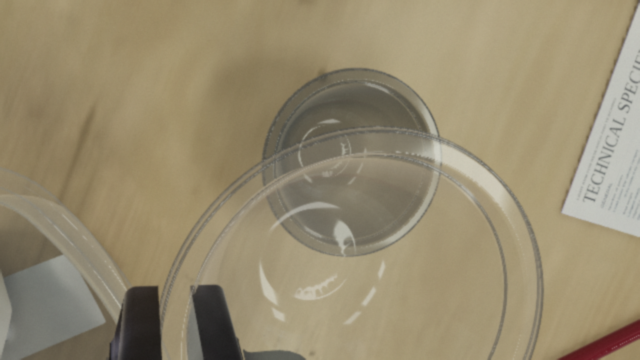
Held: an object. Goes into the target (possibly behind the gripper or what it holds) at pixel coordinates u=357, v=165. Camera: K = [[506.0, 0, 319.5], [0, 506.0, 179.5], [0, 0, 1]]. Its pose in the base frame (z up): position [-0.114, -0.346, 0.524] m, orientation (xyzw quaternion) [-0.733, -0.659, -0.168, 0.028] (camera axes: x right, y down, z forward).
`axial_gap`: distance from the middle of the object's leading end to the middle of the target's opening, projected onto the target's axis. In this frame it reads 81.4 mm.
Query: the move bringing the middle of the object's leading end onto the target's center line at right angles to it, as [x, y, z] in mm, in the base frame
[-12.2, 47.9, 0.0]

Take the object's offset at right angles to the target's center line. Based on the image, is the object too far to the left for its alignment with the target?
Yes

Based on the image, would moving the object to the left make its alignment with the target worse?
Yes

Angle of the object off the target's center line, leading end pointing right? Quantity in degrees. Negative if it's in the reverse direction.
0

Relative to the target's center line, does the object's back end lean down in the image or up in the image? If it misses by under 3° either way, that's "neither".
neither

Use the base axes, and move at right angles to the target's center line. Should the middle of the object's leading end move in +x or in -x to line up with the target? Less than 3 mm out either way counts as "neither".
-x

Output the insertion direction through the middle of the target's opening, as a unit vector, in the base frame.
[0.00, 0.00, -1.00]

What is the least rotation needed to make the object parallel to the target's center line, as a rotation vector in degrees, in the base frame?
[0, -1, 0]

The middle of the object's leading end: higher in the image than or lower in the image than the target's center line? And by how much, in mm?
16 mm lower

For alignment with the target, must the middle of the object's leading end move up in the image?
Yes
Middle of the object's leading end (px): (311, 256)
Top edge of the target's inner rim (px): (358, 79)
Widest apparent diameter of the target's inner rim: 168 px
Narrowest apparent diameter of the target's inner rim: 155 px
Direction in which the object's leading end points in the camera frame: [-0.28, -0.20, 0.94]
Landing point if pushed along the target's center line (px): (267, 202)
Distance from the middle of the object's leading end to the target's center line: 49 mm
